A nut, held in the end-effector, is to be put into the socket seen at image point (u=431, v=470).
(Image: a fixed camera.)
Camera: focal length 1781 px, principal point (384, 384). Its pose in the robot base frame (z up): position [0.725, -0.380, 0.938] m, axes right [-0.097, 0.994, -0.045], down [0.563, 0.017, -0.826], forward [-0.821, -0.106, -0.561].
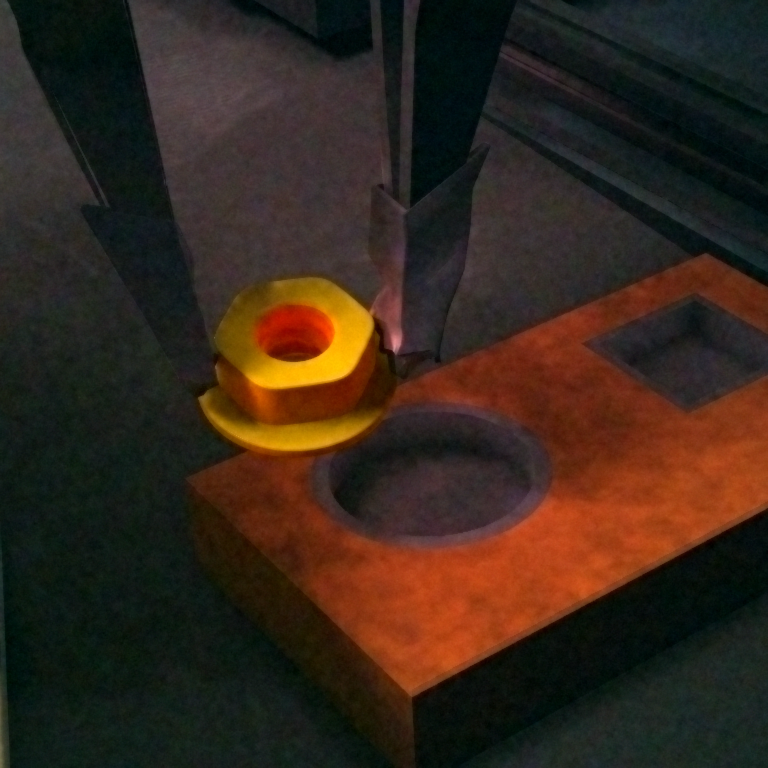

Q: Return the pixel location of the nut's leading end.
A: (297, 383)
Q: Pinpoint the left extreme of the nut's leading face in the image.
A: (197, 387)
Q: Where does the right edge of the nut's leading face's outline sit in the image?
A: (397, 379)
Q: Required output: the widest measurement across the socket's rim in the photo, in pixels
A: 206
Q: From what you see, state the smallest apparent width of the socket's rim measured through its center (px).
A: 124
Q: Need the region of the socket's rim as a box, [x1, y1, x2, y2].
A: [328, 411, 534, 536]
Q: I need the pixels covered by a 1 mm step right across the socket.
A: 5.4
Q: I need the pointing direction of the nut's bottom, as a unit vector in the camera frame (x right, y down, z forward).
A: [0.00, 0.67, 0.74]
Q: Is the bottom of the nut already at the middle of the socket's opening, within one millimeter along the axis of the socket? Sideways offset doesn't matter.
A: No
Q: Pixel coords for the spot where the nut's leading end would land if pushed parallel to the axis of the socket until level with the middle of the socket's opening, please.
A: (308, 504)
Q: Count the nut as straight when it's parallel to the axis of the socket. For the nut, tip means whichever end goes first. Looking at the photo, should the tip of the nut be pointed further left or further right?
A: It should be pointed further right.
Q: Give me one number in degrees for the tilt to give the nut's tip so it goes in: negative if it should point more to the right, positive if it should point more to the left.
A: -2°
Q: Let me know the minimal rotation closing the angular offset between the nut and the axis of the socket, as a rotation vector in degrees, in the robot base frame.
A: [4, -13, 0]
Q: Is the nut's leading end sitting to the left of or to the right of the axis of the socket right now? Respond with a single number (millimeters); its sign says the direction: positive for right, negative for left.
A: -22.9
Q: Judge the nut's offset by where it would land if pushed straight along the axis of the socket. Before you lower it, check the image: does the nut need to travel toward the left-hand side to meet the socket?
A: No
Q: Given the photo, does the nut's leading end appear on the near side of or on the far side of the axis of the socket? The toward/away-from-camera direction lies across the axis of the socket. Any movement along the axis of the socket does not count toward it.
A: Near side
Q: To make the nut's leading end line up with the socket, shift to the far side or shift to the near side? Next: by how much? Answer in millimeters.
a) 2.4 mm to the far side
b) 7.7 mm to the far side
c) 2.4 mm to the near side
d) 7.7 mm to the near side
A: b
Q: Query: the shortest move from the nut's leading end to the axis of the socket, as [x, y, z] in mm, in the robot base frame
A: [-10.9, 21.6, 0.0]
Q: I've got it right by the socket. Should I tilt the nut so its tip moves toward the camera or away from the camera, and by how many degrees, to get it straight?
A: Tip toward the camera, 14°
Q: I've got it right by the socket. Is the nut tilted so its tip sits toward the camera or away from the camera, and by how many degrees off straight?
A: Tip away from the camera, 14°
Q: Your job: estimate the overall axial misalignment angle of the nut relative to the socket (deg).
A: 14
